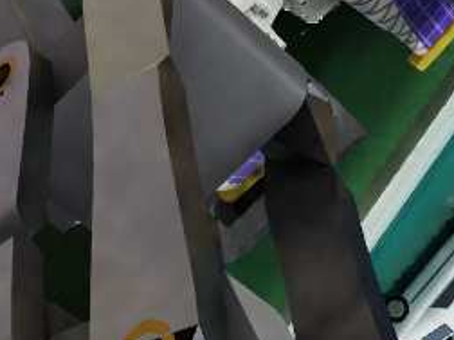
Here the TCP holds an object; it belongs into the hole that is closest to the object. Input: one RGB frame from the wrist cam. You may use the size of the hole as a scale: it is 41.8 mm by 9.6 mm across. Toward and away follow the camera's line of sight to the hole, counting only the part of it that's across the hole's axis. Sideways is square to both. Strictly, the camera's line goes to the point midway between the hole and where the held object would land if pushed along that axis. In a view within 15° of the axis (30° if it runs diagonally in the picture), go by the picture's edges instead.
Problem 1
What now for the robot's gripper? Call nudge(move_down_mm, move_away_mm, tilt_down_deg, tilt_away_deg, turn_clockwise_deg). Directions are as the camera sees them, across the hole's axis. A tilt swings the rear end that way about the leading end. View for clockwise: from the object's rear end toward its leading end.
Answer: nudge(7.8, 11.1, 6, 3, -2)
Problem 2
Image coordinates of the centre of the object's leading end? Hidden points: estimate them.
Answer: (261, 164)
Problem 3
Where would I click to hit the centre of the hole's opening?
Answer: (253, 187)
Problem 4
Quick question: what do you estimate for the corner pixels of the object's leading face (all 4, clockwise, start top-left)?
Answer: (218, 187), (291, 124), (304, 139), (231, 204)
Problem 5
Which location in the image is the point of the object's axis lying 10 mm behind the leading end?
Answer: (255, 162)
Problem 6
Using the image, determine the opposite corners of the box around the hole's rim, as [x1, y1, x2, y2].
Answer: [211, 144, 295, 229]
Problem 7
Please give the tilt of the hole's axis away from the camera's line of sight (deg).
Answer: 16°
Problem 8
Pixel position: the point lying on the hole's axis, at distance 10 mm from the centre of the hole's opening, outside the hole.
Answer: (246, 189)
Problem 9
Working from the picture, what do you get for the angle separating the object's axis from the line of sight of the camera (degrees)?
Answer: 14°
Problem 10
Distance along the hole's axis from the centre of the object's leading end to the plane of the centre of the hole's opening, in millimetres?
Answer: Hard to tell from this far: about 9 to 55 mm. A closer look would help.
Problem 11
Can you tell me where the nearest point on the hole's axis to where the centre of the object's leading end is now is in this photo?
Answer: (243, 190)
